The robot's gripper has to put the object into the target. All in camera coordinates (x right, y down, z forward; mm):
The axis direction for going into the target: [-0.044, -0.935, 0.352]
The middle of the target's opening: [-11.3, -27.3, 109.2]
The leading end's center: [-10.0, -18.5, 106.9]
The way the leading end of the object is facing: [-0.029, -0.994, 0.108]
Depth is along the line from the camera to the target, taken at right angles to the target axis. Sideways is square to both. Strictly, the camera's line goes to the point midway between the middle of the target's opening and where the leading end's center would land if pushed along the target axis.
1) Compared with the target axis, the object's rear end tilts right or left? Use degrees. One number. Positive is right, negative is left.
0
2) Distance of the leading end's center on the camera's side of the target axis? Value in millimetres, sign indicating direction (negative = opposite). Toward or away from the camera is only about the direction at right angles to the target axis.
-0.8
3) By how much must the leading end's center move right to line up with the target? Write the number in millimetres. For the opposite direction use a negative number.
-1.0
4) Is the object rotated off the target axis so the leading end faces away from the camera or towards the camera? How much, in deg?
Towards, 14 degrees
